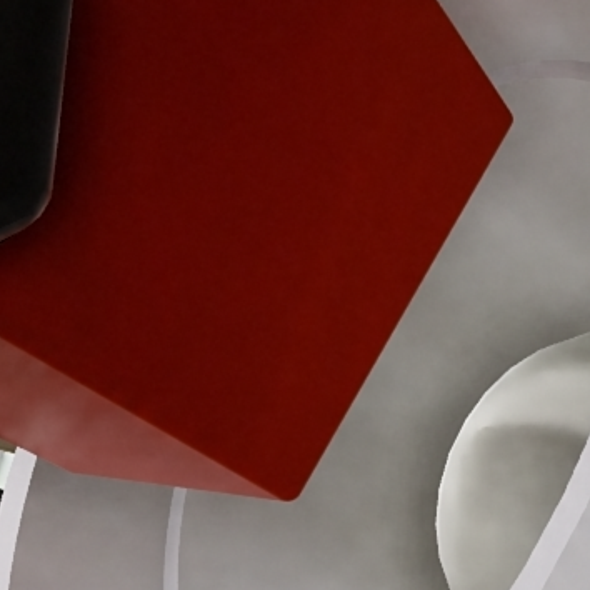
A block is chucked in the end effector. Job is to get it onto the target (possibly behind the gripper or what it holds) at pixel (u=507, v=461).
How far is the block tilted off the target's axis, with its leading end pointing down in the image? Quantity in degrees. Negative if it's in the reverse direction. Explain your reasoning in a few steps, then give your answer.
Leading end at [287, 306]
20 mm back along its center line: [95, 146]
If it were straight, that would be at [65, 190]
The difference has a component of 52.9 px up in the image
At about 11.98 px/mm, that's 52.9 / 11.98 = 4.4 mm
Its tail end leans asin(4.4 / 20) = 13° that way, so its leading end points down in the image
Answer: 13

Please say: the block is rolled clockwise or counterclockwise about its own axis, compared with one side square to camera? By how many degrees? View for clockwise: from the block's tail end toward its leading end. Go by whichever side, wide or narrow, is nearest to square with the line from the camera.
25° counterclockwise

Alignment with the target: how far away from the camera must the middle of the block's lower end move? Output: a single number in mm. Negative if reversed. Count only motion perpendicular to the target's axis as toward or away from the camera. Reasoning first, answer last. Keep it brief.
Leading end at [287, 306], target at [507, 461]
Gap along the axis ≈ 35.4 mm
Pushed straight on, it lands at [508, 423]
Its miss has a component of 16.7 px away from the camera
Scale that way ≈ 4.82 px/mm
Offset = 16.7 / 4.82 = 3.5 mm
Answer: -3.5
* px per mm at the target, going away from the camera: 4.9
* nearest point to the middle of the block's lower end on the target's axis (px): [278, 356]
